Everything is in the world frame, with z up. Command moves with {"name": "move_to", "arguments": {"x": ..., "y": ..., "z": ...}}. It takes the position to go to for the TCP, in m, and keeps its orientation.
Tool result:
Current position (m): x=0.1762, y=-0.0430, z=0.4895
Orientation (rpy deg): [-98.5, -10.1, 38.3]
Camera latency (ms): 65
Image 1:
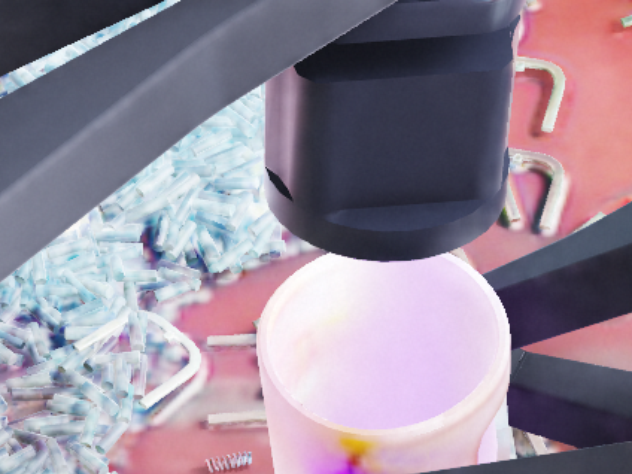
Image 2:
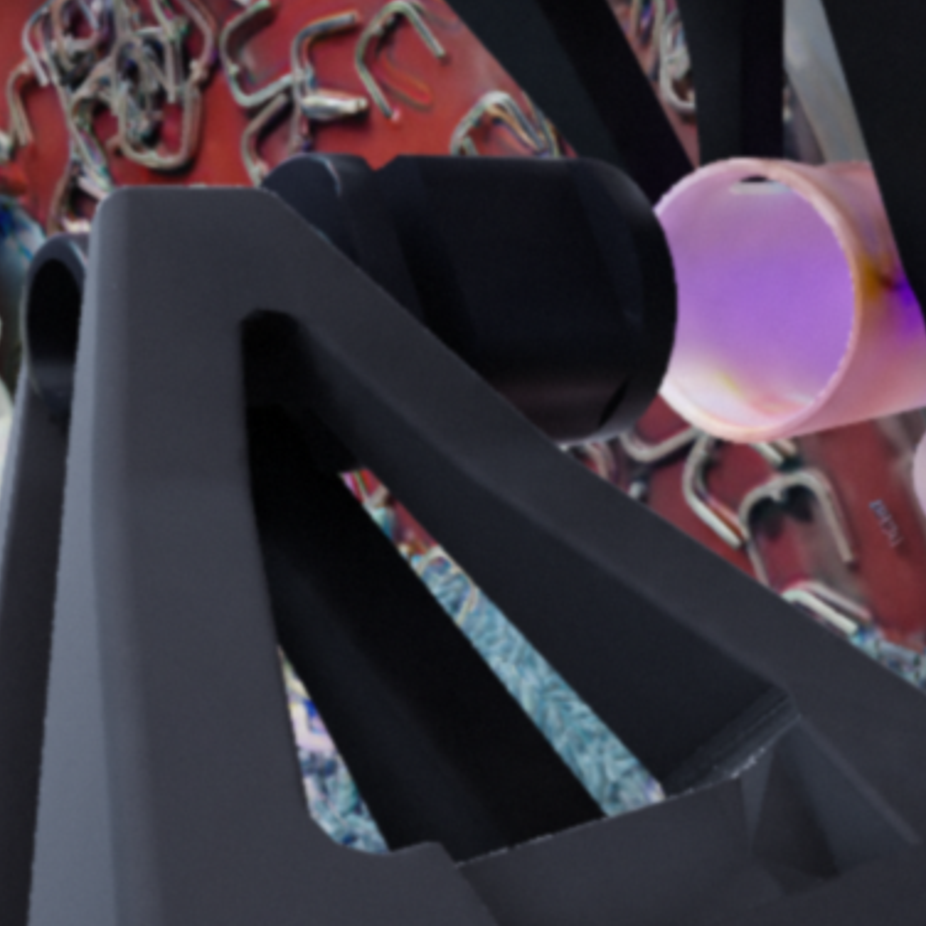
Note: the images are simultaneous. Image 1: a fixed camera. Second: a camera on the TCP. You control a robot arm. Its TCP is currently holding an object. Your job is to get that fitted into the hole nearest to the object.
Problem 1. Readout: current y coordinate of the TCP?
-0.0430 m
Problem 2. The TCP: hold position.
{"name": "move_to", "arguments": {"x": 0.1762, "y": -0.0430, "z": 0.4895}}
